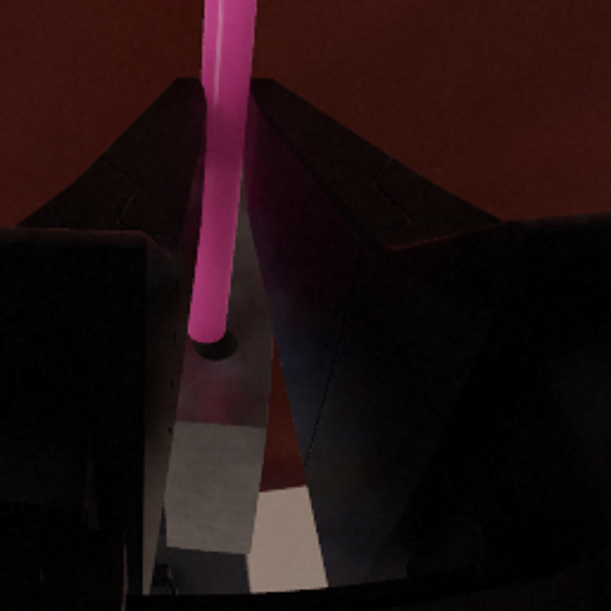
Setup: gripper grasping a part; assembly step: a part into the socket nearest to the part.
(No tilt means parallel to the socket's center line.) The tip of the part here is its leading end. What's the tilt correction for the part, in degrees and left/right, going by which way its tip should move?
3° right
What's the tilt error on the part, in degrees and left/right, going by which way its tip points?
3° left
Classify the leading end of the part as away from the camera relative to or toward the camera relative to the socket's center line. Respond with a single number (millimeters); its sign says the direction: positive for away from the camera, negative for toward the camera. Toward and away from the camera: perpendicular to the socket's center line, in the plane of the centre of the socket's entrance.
2.0
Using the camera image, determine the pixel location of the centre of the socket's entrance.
(215,344)
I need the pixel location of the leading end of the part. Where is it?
(206,329)
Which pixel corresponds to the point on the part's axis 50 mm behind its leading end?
(224,99)
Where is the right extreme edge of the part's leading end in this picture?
(225,329)
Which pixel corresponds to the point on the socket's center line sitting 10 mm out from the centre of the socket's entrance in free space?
(216,307)
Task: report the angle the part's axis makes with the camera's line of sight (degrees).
42 degrees
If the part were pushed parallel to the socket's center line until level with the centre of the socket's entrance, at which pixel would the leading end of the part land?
(205,336)
